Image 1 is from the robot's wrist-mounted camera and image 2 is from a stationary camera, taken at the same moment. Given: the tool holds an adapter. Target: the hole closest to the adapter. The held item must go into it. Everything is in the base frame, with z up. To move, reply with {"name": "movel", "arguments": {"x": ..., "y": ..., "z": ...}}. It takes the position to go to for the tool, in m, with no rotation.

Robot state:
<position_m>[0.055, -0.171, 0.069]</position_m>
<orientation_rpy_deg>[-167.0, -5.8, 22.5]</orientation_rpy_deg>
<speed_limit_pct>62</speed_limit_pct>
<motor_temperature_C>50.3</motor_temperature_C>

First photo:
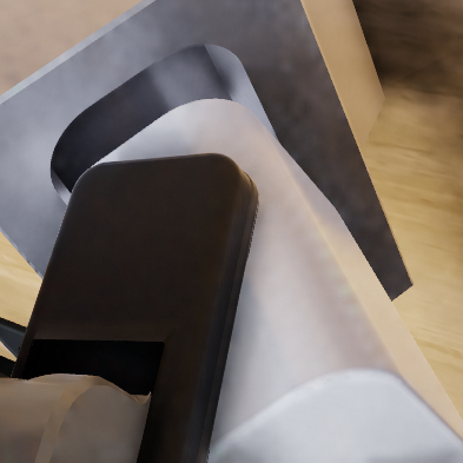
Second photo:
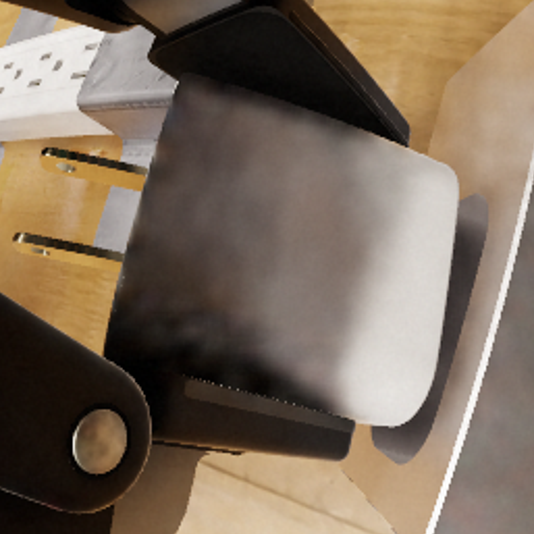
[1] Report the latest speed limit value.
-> 62%
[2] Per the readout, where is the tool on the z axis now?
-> 0.069 m
